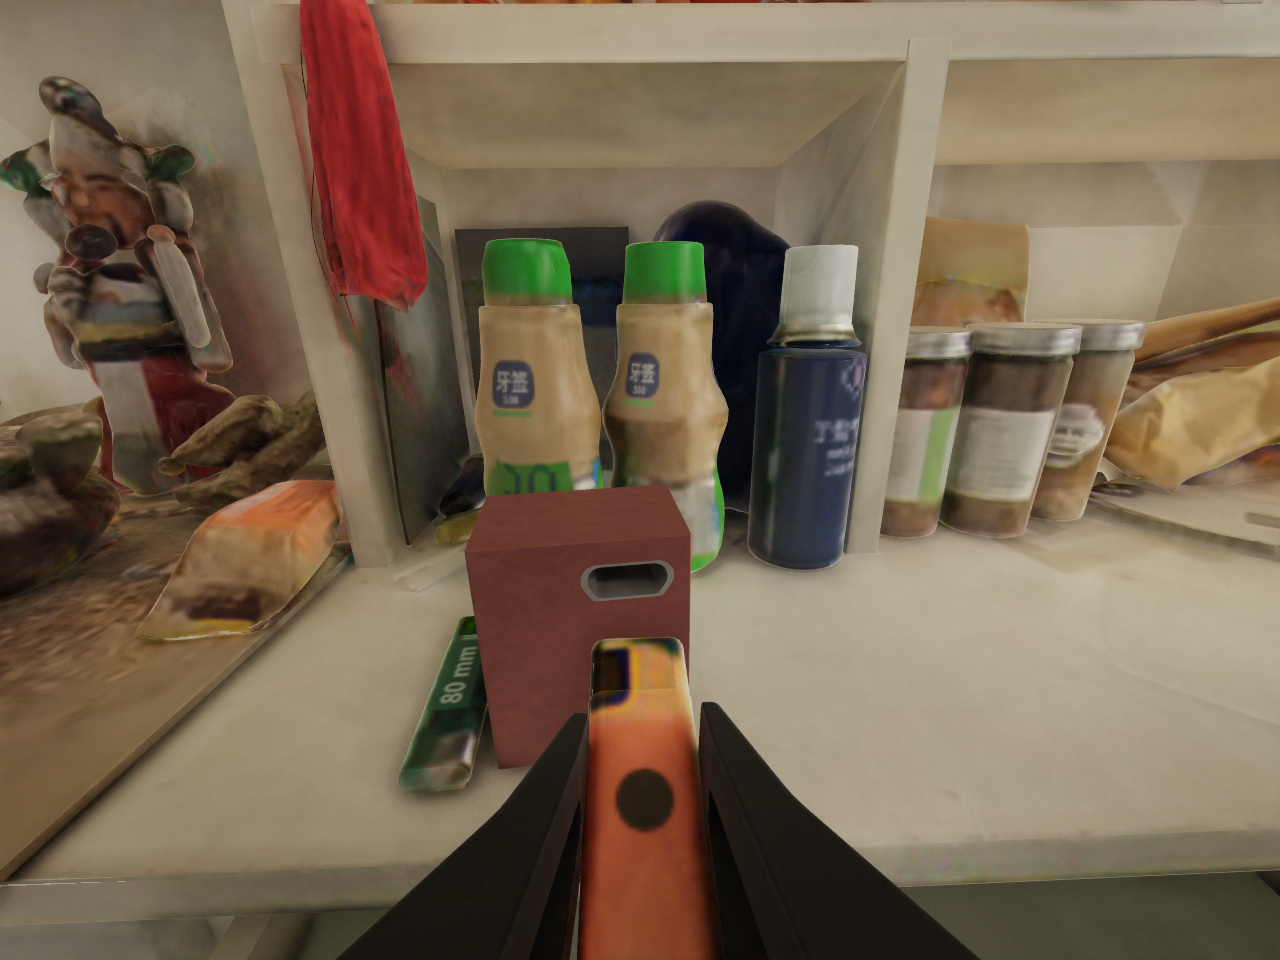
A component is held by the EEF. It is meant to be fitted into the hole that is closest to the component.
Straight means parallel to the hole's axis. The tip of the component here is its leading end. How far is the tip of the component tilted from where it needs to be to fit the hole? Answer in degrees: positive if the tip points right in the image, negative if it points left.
+7°
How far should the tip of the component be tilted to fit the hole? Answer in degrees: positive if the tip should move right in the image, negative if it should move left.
-7°
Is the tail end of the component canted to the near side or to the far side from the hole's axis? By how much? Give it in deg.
far side, 14 degrees
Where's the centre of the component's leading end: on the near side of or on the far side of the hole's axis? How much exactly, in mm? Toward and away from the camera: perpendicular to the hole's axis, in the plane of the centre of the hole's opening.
far side, 3.5 mm
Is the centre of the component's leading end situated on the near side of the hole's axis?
no
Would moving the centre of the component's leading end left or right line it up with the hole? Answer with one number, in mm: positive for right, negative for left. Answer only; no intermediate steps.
0.9
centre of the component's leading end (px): [637, 648]
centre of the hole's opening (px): [627, 580]
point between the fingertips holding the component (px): [644, 732]
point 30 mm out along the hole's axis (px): [640, 647]
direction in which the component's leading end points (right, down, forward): [-0.04, -0.56, 0.83]
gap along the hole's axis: 25.7 mm
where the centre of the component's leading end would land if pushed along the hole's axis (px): [626, 591]
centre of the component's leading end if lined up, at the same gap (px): [638, 635]
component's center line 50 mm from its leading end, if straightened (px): [676, 854]
